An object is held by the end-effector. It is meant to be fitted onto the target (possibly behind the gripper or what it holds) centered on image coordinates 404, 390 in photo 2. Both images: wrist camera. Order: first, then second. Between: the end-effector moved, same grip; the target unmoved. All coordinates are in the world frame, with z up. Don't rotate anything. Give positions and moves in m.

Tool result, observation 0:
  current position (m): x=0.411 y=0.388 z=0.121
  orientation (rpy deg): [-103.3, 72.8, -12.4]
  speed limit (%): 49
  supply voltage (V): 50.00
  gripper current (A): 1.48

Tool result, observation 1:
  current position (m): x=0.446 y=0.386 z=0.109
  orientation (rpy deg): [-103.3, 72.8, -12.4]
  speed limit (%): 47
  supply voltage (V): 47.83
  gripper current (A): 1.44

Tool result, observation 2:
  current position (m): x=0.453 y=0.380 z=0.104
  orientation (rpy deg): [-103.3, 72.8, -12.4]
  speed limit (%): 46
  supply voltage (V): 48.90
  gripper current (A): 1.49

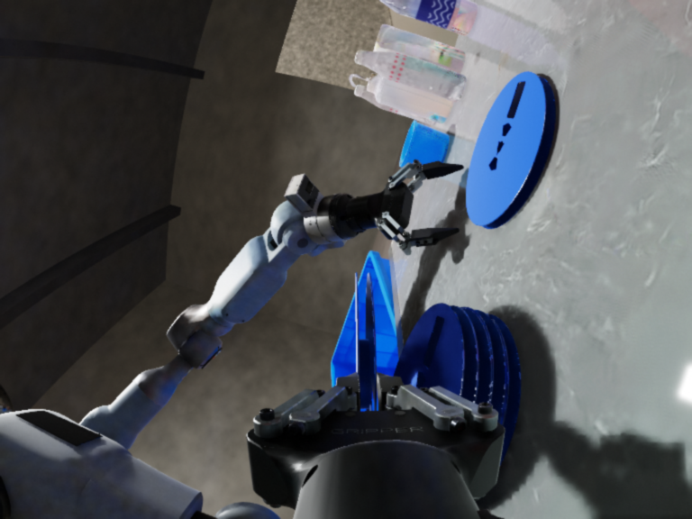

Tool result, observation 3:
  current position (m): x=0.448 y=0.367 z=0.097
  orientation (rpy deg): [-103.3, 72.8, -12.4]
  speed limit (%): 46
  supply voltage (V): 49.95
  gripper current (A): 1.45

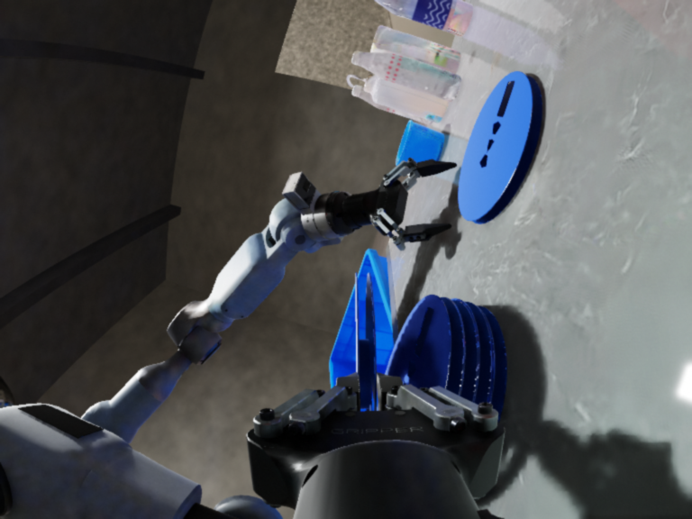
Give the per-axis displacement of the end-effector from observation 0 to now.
x=0.037 y=-0.021 z=-0.024

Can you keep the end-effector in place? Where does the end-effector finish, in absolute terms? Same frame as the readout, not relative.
x=0.448 y=0.367 z=0.097
